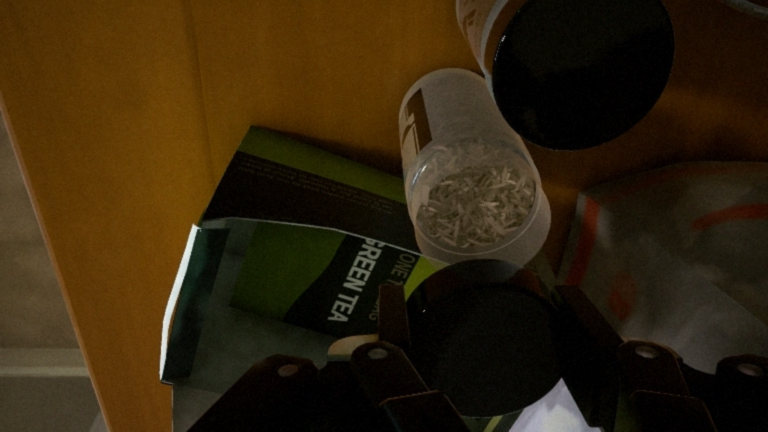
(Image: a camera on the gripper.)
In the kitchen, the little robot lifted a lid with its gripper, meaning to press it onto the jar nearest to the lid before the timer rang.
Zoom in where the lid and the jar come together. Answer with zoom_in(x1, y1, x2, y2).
zoom_in(250, 32, 650, 432)
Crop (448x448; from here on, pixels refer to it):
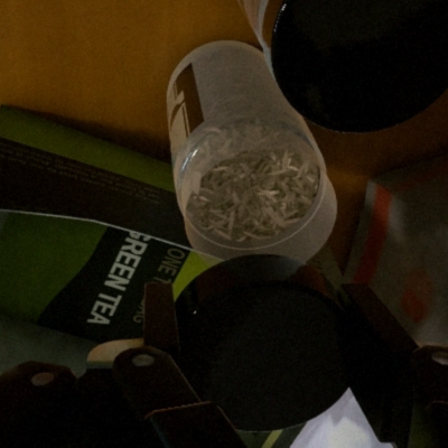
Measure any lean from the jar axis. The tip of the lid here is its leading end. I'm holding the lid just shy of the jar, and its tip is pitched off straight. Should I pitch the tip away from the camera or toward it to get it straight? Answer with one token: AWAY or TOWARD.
TOWARD
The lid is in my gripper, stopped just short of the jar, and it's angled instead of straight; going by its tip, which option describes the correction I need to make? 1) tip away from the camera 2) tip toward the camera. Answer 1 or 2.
2
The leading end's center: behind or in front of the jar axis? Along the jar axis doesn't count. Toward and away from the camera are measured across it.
Behind
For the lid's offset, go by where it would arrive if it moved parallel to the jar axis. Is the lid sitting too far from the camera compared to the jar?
Yes
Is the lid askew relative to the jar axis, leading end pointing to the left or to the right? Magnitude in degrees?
0°
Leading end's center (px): (256, 330)
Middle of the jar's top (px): (252, 189)
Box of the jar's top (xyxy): [177, 121, 327, 250]
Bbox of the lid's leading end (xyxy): [167, 253, 347, 397]
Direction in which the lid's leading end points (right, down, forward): [0.01, -0.45, 0.89]
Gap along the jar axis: 32.7 mm
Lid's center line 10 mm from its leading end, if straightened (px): (263, 358)
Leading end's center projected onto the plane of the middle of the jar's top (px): (239, 255)
